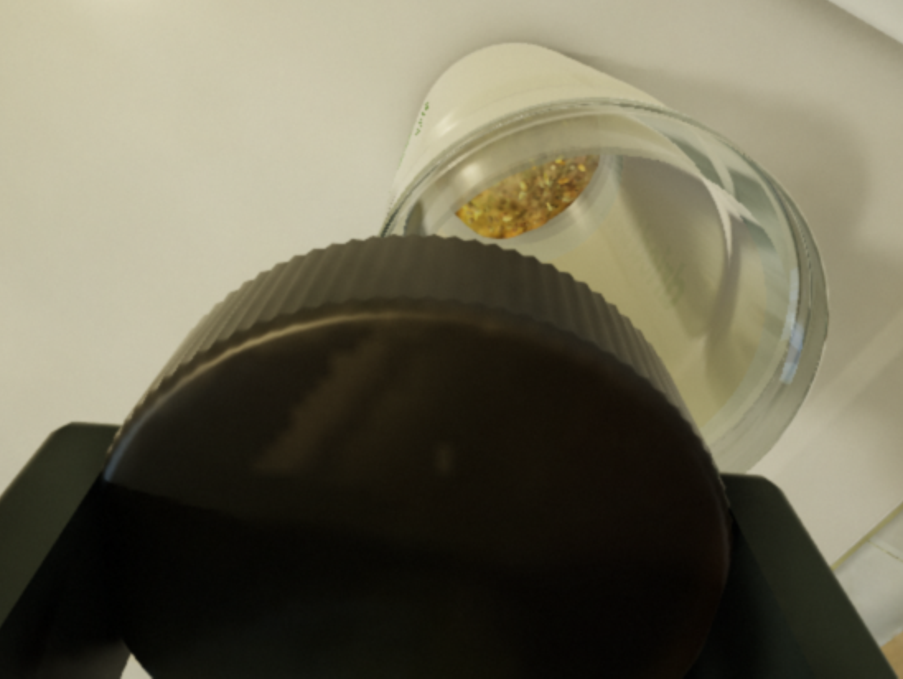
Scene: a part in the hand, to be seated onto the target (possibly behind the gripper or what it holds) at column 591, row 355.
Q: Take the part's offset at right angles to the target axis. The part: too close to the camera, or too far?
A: Too far
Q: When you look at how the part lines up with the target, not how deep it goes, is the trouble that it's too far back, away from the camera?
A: Yes
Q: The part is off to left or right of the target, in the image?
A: Left
